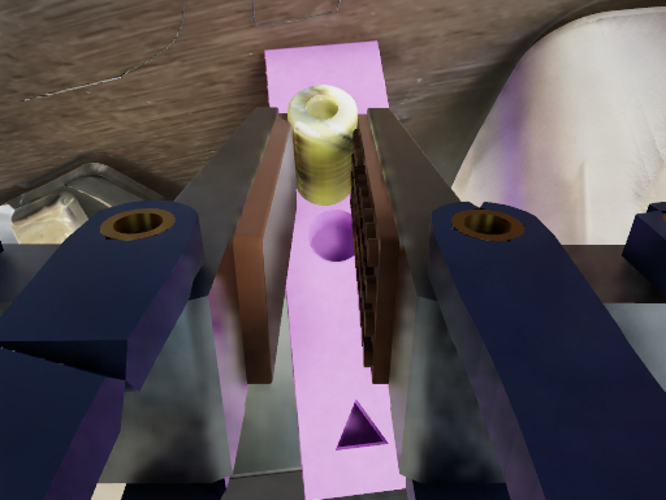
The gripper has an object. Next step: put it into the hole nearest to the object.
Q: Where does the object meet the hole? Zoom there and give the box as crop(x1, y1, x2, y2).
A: crop(200, 70, 500, 370)
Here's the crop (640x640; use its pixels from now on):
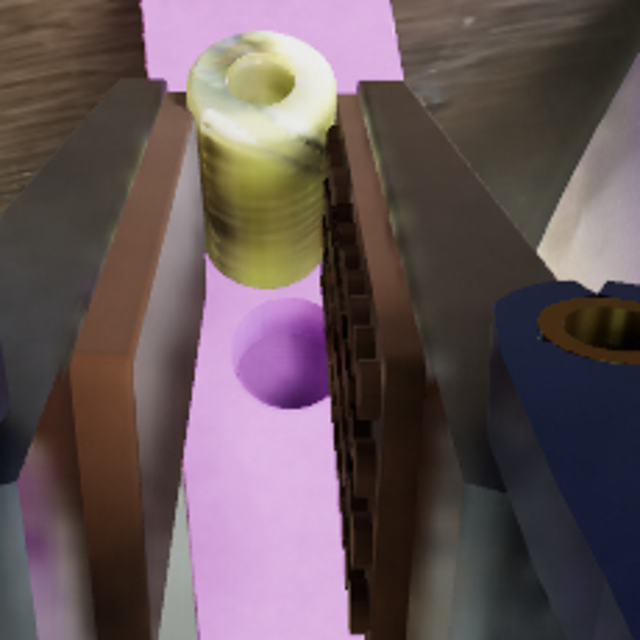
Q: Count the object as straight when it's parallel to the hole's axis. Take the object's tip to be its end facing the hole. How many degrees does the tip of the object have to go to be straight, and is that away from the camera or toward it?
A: 11°, away from the camera
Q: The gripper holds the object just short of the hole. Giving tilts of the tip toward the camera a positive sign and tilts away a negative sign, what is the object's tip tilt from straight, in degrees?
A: +11°
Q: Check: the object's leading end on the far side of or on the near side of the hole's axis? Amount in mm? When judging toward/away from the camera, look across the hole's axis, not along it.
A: 1.9 mm to the near side
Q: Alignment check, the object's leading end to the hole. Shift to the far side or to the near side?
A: Far side
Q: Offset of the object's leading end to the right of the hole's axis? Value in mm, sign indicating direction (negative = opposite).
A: -3.2
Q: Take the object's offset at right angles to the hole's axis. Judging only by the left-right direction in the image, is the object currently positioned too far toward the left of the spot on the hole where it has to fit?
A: Yes
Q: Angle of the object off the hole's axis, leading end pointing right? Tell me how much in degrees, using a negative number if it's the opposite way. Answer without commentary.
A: 1
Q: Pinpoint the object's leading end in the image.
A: [266, 241]
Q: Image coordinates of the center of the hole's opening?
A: [289, 352]
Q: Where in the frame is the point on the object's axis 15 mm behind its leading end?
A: [263, 142]
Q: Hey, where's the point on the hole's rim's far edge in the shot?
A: [291, 296]
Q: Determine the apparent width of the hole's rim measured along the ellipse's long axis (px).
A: 118
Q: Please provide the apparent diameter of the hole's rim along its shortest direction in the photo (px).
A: 111
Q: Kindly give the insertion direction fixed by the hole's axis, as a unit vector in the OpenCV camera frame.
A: [-0.02, 0.31, 0.95]
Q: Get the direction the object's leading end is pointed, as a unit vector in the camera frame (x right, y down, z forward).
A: [0.00, 0.49, 0.87]
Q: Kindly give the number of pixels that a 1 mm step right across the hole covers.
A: 7.3
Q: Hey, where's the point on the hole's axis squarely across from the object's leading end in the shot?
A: [297, 226]
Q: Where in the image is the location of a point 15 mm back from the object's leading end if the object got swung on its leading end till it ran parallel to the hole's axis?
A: [266, 168]
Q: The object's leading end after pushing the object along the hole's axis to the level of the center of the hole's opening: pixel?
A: [266, 364]
